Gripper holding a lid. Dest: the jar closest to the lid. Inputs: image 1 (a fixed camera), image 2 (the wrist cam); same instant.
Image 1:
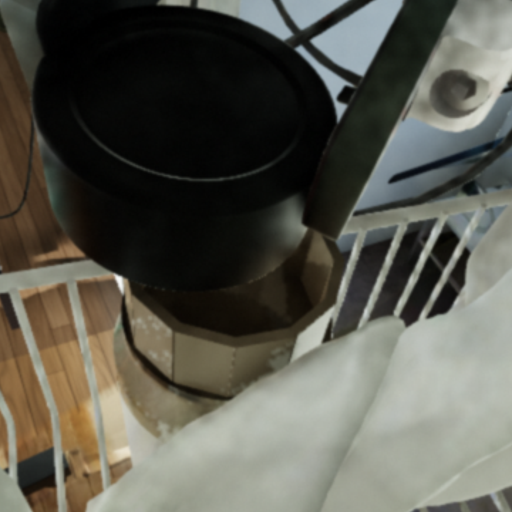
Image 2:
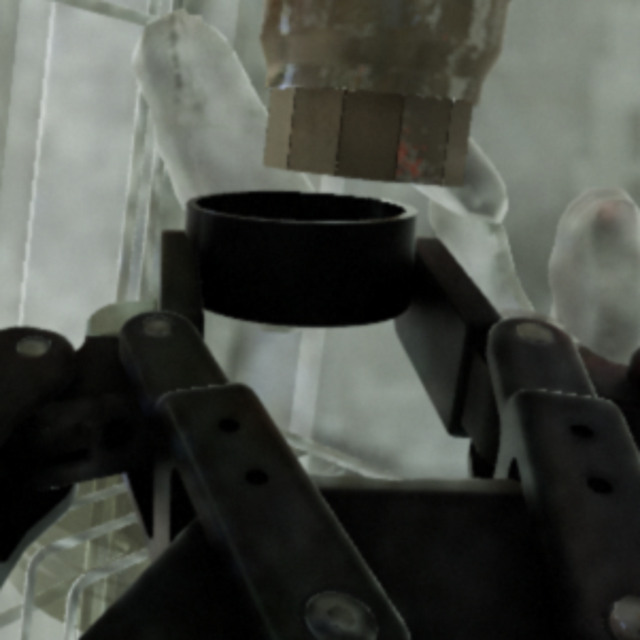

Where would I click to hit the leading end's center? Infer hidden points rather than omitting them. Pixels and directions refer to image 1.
[184, 186]

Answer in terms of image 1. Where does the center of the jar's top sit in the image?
[235, 254]

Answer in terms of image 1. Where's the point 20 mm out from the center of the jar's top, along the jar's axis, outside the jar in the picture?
[246, 161]

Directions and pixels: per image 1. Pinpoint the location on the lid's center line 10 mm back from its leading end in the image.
[188, 141]

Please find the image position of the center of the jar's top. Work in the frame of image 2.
[359, 176]

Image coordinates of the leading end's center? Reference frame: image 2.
[298, 204]

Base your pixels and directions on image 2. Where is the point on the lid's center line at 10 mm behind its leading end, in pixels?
[296, 254]

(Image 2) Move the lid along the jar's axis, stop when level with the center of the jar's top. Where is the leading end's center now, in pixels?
[302, 171]

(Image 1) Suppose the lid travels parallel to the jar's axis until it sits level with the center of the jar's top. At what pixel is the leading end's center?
[183, 215]

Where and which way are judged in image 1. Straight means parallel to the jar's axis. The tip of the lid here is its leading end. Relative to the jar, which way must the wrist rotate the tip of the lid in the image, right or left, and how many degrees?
Right, 4 degrees

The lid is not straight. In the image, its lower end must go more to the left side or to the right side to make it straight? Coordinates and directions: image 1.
right

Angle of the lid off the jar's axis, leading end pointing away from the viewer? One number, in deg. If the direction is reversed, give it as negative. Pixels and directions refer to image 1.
+4

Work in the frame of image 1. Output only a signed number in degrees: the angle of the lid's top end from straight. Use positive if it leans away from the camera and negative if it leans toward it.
-4

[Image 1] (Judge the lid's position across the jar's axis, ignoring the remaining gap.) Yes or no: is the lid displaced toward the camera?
No

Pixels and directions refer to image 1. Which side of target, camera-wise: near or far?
Far.
